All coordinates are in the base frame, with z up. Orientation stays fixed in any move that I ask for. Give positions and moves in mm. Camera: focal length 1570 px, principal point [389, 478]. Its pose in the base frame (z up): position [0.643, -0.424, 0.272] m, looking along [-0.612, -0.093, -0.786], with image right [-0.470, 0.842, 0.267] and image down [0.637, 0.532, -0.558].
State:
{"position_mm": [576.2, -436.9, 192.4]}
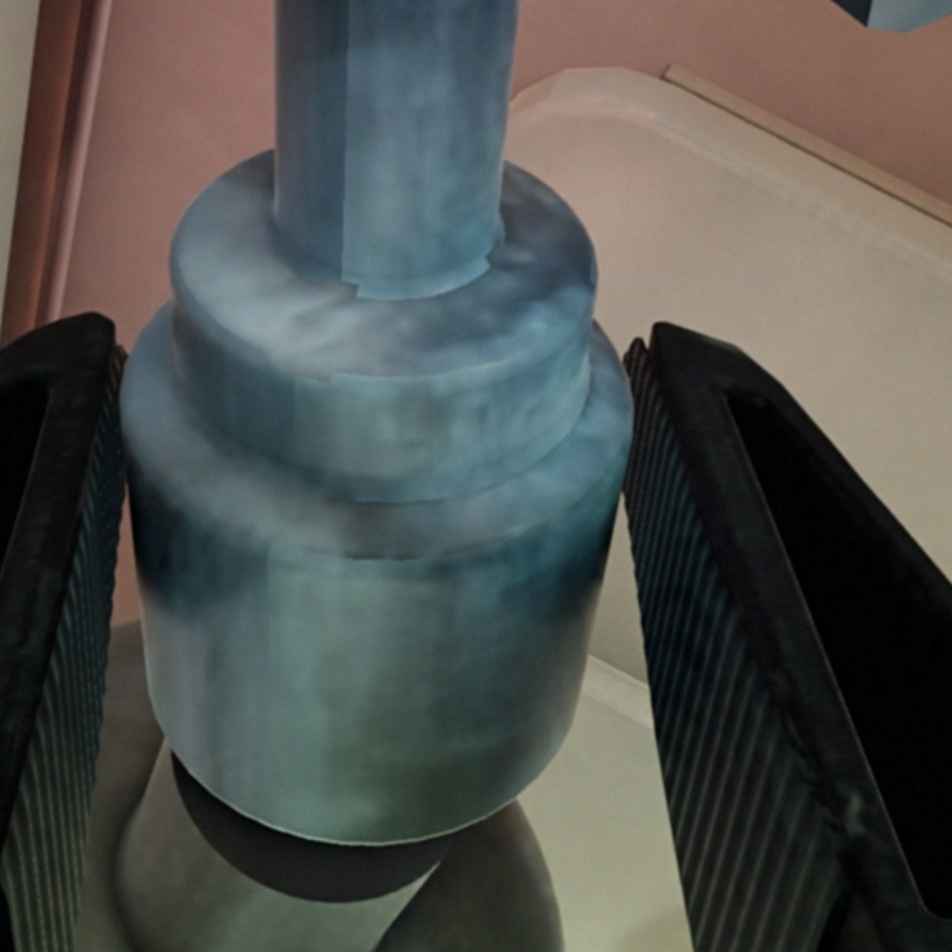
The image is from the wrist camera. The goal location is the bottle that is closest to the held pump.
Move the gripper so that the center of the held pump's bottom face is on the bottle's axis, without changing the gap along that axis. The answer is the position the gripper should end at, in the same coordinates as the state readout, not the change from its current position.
[576.0, -436.4, 192.4]
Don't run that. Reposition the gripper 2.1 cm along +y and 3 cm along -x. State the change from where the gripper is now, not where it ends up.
[-30.0, 21.0, 0.0]
